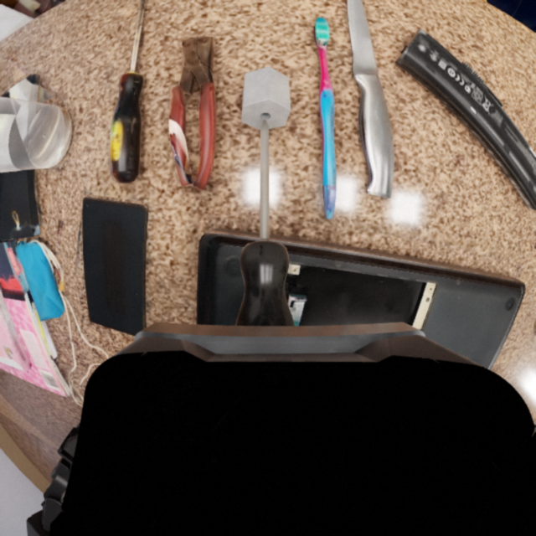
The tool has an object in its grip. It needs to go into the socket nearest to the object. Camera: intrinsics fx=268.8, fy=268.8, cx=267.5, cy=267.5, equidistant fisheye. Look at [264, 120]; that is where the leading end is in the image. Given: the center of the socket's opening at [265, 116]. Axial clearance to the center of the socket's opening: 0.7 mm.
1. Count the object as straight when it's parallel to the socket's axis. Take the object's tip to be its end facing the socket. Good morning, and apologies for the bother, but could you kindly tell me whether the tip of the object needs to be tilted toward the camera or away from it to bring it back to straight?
Away
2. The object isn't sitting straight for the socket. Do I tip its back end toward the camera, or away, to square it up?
Toward
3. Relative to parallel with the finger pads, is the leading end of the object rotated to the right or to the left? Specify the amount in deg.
Left, 1 deg
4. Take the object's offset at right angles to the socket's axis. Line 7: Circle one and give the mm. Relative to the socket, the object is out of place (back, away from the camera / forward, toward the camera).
Back, away from the camera, 3.4 mm
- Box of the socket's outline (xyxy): [259, 112, 270, 119]
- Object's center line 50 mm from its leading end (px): [264, 193]
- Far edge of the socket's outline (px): [265, 119]
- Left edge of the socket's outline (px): [259, 116]
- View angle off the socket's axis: 51 deg
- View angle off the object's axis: 53 deg
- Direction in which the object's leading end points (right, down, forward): [-0.01, -1.00, 0.10]
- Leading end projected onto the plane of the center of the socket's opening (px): [264, 119]
